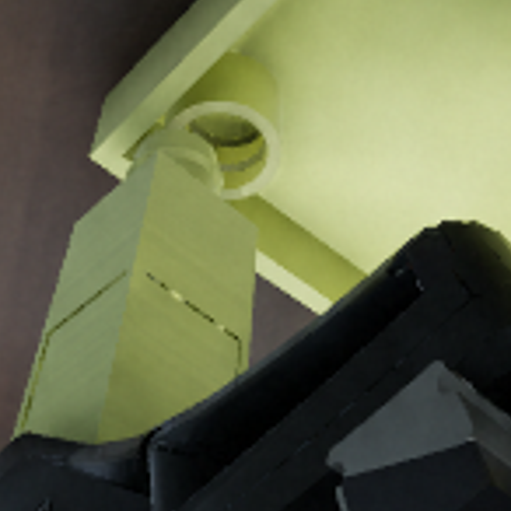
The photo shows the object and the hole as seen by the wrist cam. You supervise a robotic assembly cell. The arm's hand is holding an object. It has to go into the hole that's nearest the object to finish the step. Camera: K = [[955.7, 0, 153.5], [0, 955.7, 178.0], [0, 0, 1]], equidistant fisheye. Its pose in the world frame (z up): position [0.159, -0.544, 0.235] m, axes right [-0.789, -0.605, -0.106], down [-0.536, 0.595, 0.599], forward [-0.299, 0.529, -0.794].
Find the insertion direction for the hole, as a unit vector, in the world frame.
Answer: [0.00, 0.00, -1.00]
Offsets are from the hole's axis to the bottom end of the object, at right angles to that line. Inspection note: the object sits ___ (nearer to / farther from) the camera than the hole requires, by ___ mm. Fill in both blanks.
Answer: Nearer to, 4.9 mm
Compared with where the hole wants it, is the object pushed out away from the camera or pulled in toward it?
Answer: Pulled in
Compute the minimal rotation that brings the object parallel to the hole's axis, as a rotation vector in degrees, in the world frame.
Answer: [0, -1, 0]
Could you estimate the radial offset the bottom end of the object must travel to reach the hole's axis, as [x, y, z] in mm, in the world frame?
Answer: [-11.8, -2.0, 0.0]
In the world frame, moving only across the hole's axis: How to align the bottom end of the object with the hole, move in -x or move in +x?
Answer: -x
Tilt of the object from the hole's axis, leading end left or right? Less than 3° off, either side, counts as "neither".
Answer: neither
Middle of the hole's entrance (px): (220, 152)
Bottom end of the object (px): (176, 160)
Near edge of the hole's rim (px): (226, 112)
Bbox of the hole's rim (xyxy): [173, 112, 267, 190]
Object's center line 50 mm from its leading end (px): (150, 300)
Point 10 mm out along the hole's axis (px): (218, 175)
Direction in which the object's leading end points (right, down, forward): [0.13, -0.59, 0.80]
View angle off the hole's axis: 35°
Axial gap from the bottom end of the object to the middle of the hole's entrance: 12.6 mm
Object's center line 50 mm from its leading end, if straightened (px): (155, 301)
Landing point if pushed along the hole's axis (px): (180, 132)
